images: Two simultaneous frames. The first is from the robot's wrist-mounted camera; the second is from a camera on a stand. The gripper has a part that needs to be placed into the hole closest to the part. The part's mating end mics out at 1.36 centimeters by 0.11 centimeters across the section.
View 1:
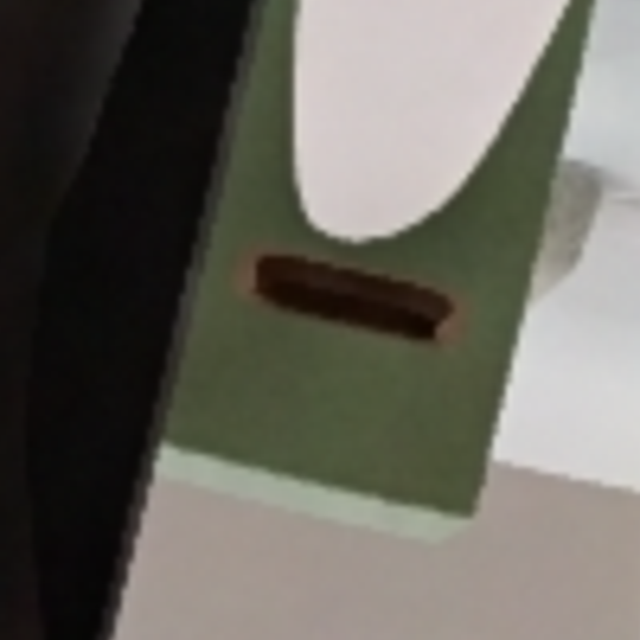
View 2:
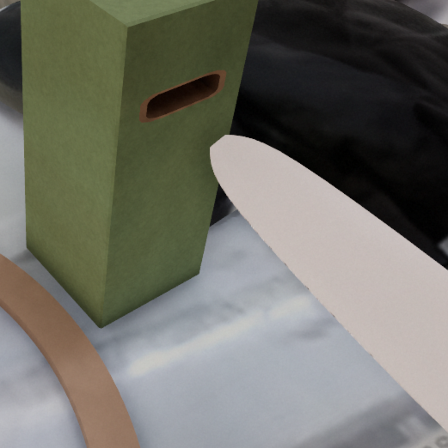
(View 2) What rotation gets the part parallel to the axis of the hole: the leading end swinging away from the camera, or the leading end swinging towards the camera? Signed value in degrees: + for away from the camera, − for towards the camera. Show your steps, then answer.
If it were straight, the part would be seen about 59° from end-on
It's seen about 64° from end-on
Its tail end leans 64 - 59 = 5° away from the camera, so its leading end points towards the camera
Final answer: 5

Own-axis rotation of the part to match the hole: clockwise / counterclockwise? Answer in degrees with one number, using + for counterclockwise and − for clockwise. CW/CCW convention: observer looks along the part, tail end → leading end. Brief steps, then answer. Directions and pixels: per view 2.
Across its leading end, its midline runs from (204, 152) to (231, 131)
Matched to the hole, that would run from (205, 148) to (230, 136)
So it's rolled about 25° counterclockwise
Final answer: -25

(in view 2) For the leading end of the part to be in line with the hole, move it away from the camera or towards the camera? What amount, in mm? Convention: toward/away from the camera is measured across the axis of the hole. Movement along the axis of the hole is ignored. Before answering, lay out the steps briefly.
Leading end at (218, 142), hole at (184, 95)
Gap along the axis ≈ 10.1 mm
Pushed straight in, it lands at (181, 114)
Its miss has a component of 9.1 px away from the camera
Scale that way ≈ 3.09 px/mm
Offset = 9.1 / 3.09 = 2.9 mm
Final answer: Towards, 2.9 mm

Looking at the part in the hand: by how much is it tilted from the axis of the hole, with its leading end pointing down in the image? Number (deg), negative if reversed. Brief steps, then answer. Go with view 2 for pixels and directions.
Leading end at (218, 142)
30 mm back along its center line: (343, 252)
If it were straight, that would be at (348, 239)
The difference has a component of 13.6 px down in the image
At about 6.33 px/mm, that's 13.6 / 6.33 = 2.1 mm
Its tail end leans asin(2.1 / 30) = 4° that way, so its leading end points up in the image
Final answer: -4
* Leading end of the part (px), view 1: (370, 232)
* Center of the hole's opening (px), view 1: (351, 296)
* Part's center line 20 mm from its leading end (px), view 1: (392, 156)
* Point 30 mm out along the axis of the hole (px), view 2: (306, 184)
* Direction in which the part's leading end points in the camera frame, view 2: [-0.61, -0.64, 0.47]
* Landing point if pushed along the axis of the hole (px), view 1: (362, 254)

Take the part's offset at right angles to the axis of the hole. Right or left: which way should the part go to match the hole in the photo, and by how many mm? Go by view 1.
Left, 0.9 mm

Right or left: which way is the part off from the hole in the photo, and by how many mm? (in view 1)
Right, 0.9 mm
